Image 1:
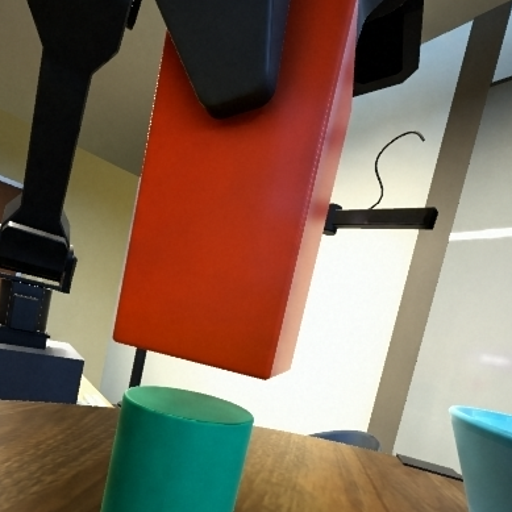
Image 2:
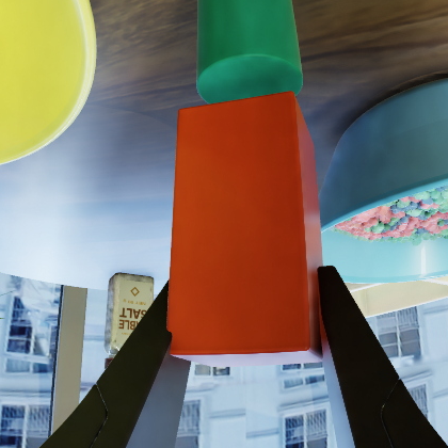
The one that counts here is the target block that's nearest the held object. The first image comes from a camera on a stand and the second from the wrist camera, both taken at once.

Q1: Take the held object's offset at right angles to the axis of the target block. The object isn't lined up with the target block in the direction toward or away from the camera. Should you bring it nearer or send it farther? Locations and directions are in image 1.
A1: Farther

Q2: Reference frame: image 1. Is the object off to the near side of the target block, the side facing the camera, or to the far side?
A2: near

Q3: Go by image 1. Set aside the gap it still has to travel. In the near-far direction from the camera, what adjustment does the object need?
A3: Move it farther from the camera.

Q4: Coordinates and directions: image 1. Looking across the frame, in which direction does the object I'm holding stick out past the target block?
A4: To the right.

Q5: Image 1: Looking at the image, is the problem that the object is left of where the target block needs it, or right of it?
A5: It's right of it.
